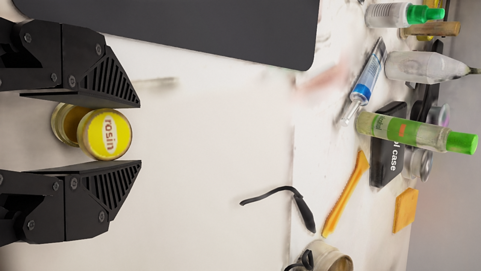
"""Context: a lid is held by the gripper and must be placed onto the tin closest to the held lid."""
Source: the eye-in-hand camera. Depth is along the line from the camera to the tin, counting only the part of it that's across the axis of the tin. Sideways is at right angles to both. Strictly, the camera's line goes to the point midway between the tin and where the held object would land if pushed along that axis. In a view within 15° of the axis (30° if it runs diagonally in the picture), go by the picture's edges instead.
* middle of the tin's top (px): (85, 124)
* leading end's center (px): (102, 134)
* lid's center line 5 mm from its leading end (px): (107, 134)
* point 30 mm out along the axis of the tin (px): (106, 134)
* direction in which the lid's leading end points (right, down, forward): [-0.73, 0.02, 0.68]
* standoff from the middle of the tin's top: 10.8 mm
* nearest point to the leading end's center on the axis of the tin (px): (92, 128)
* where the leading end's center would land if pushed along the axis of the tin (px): (95, 131)

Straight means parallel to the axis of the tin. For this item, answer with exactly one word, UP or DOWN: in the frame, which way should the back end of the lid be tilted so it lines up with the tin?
DOWN

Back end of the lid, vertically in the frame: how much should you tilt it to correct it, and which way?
13°, down

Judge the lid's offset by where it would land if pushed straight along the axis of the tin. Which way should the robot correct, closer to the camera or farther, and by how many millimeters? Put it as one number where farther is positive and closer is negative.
-7.2 mm

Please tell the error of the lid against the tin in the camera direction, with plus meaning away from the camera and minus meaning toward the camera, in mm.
+7.2 mm
